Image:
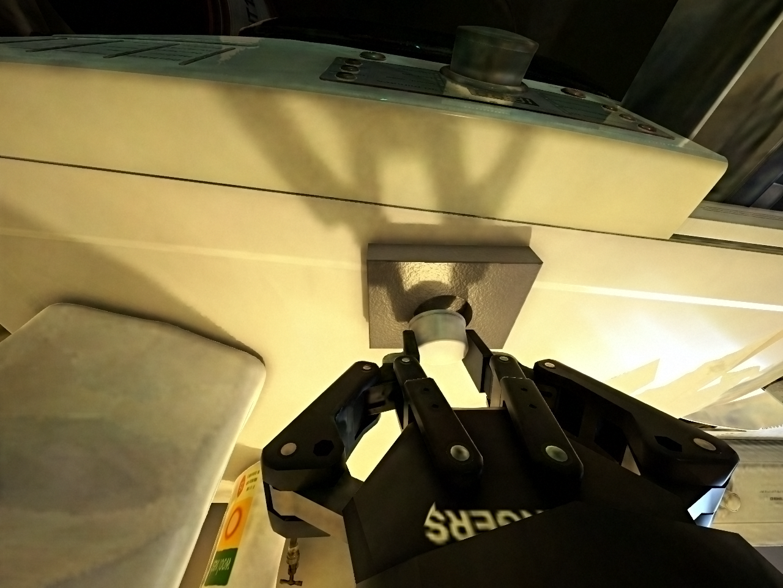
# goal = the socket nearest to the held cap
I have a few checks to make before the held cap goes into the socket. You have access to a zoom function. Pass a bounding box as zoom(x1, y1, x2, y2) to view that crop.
zoom(360, 250, 510, 400)
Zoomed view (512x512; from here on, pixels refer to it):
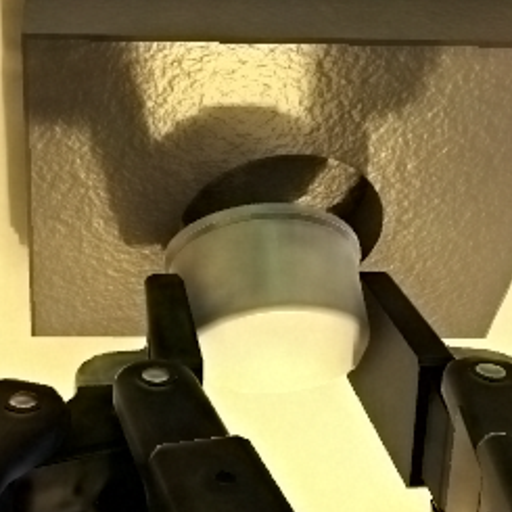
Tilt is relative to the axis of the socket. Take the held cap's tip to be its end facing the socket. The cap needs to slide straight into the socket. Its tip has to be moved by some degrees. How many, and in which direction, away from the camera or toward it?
11 degrees, away from the camera.
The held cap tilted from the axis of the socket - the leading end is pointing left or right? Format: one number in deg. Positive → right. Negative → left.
4
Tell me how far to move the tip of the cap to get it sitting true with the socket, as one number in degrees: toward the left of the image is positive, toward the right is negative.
4°
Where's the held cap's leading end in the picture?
(259, 258)
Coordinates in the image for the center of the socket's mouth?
(280, 231)
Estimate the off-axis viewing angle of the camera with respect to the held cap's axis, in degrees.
59
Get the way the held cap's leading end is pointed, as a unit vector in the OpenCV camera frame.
[-0.01, -0.78, 0.63]
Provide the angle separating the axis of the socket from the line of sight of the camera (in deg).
46
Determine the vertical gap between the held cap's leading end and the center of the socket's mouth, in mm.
6.2
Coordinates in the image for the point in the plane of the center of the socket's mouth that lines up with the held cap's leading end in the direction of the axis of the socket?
(255, 235)
